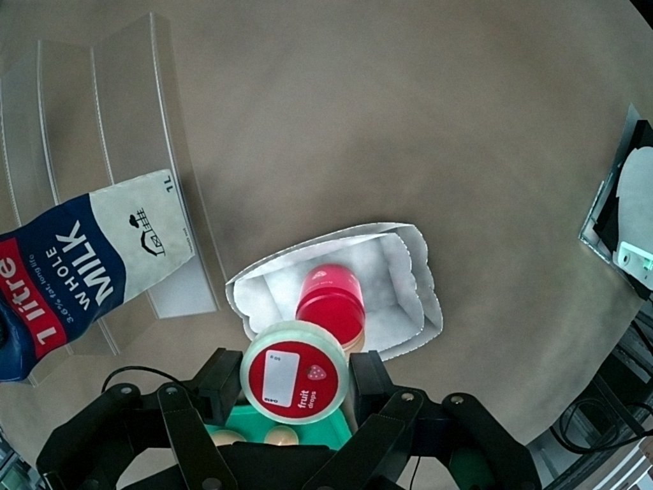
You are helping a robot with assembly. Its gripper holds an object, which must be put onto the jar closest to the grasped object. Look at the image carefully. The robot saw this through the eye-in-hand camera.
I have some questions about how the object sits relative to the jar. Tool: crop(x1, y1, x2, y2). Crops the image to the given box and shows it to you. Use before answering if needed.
crop(200, 190, 440, 430)
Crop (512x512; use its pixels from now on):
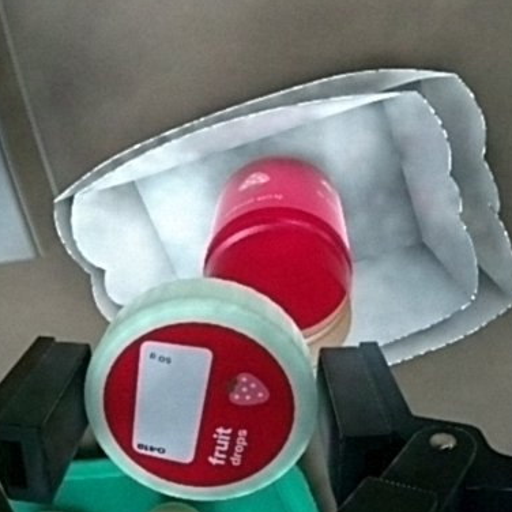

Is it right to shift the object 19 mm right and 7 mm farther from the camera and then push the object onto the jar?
No. Swing the object's rear end 15 degrees farther from the camera, pivoting on its leading end. Then make that move, and guide it straight on.

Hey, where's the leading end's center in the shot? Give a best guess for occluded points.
(204, 378)

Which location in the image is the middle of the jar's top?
(276, 319)

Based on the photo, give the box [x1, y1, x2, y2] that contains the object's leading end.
[97, 277, 312, 466]

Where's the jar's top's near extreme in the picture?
(283, 253)

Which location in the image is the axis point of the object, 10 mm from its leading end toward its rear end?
(201, 395)

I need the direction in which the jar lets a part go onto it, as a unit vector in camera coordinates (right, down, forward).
[0.02, -0.29, 0.96]

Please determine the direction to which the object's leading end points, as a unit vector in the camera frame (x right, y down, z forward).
[-0.03, -0.04, 1.00]

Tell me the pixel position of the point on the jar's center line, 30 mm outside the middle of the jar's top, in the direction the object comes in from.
(276, 380)

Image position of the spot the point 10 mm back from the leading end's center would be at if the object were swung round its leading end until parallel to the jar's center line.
(200, 404)

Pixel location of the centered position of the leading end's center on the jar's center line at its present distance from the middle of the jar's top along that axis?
(275, 405)

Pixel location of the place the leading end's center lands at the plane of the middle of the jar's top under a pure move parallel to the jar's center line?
(217, 295)

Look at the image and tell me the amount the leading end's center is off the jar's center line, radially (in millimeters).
20
